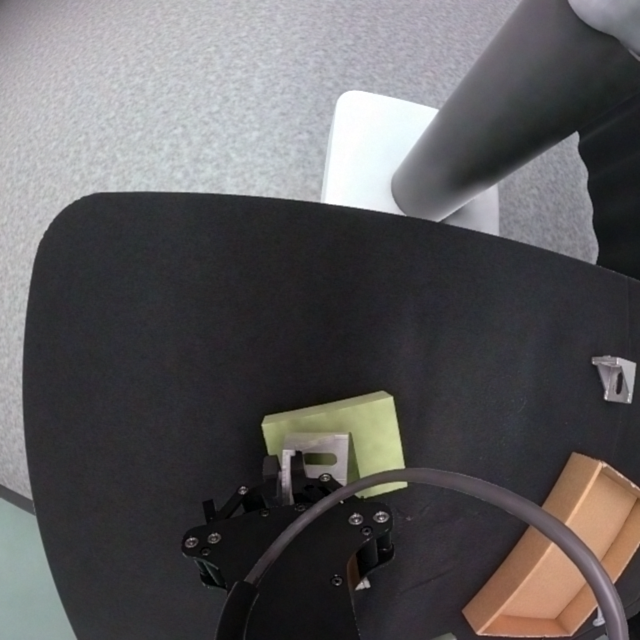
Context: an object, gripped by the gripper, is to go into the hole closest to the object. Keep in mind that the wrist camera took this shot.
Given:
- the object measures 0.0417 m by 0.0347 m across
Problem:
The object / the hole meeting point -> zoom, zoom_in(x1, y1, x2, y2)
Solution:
zoom_in(230, 370, 400, 540)
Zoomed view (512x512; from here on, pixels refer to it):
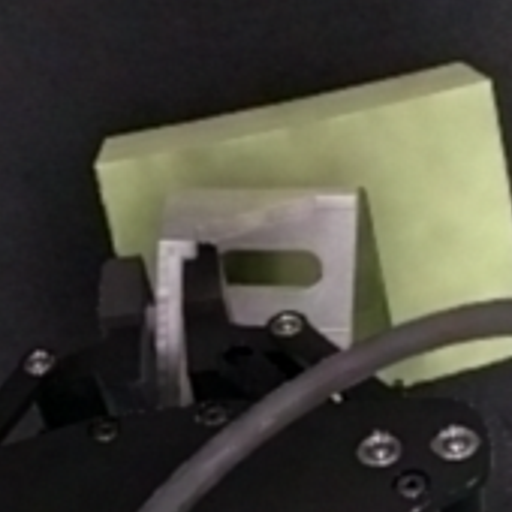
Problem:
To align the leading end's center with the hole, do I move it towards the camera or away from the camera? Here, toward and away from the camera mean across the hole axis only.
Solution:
Away
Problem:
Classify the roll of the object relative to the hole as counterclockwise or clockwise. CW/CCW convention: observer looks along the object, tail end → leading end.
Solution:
Clockwise
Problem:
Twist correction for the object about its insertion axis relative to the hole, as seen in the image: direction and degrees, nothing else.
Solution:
counterclockwise 13.3°
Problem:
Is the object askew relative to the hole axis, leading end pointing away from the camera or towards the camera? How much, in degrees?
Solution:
Away, 1.3°
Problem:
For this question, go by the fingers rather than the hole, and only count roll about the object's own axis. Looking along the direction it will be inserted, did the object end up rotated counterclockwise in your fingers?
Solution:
No
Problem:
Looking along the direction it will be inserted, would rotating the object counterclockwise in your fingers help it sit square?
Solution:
Yes
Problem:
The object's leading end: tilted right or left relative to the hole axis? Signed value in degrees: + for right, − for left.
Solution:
-0.1
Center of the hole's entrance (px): (283, 283)
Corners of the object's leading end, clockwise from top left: (172, 241), (341, 243), (339, 277), (171, 276)
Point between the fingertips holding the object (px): (169, 285)
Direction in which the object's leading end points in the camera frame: [-0.06, 0.08, 1.00]
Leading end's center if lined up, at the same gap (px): (284, 287)
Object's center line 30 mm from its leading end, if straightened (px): (264, 315)
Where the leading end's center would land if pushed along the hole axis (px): (256, 256)
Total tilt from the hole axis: 1.3°
